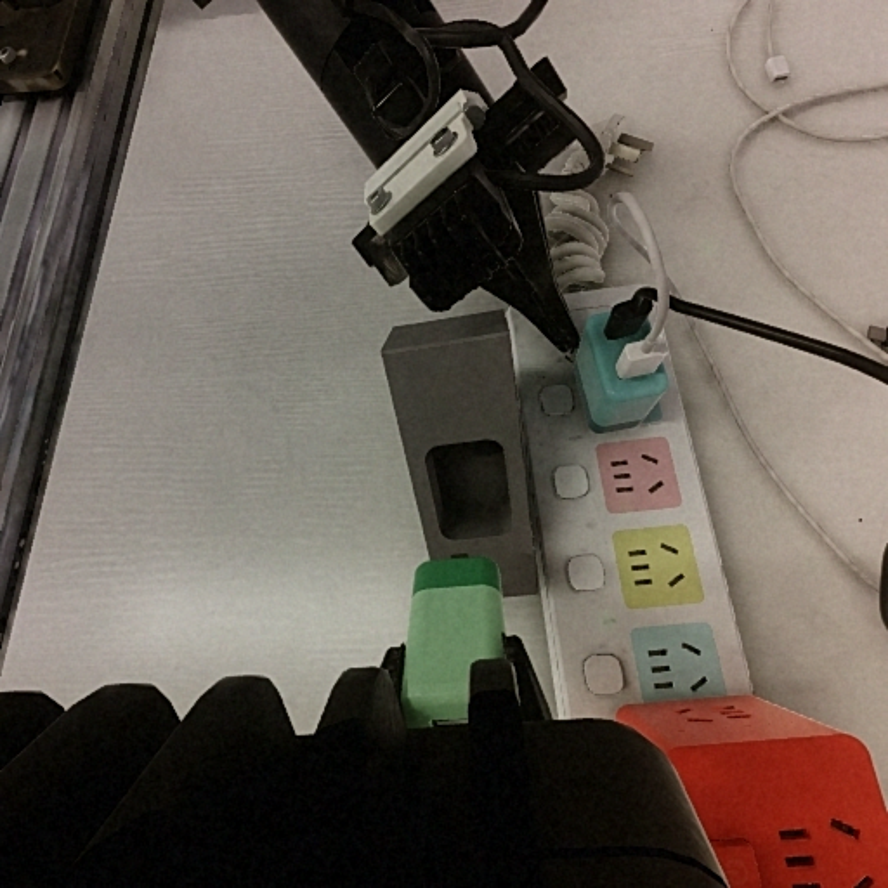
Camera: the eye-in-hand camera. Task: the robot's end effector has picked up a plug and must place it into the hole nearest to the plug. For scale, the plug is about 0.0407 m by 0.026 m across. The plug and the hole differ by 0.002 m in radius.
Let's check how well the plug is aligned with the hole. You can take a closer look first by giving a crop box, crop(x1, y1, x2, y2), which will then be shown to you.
crop(190, 290, 660, 760)
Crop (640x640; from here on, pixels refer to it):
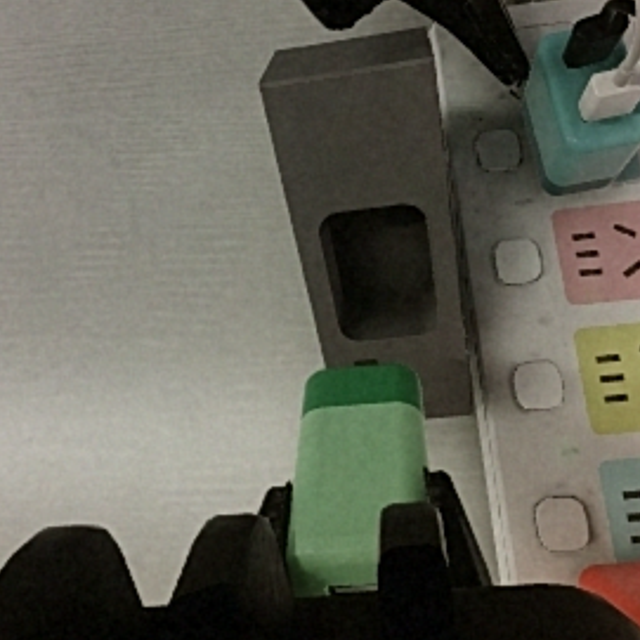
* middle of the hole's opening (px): (380, 276)
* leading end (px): (368, 380)
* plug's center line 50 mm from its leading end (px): (369, 563)
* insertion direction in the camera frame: [0.04, -0.47, 0.88]
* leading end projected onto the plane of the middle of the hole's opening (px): (369, 312)
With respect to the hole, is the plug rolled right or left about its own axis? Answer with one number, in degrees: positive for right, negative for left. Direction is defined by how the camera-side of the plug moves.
2.6
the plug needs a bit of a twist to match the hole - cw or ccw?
ccw
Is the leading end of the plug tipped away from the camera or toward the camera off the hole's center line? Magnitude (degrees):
toward, 0.5°
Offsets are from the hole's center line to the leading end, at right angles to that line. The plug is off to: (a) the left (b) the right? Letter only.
a
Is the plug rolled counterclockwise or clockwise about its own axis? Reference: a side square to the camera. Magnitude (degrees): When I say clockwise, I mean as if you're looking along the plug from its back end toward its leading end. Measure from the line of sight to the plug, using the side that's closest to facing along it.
counterclockwise, 5.8°
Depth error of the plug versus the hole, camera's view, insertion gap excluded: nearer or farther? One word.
farther
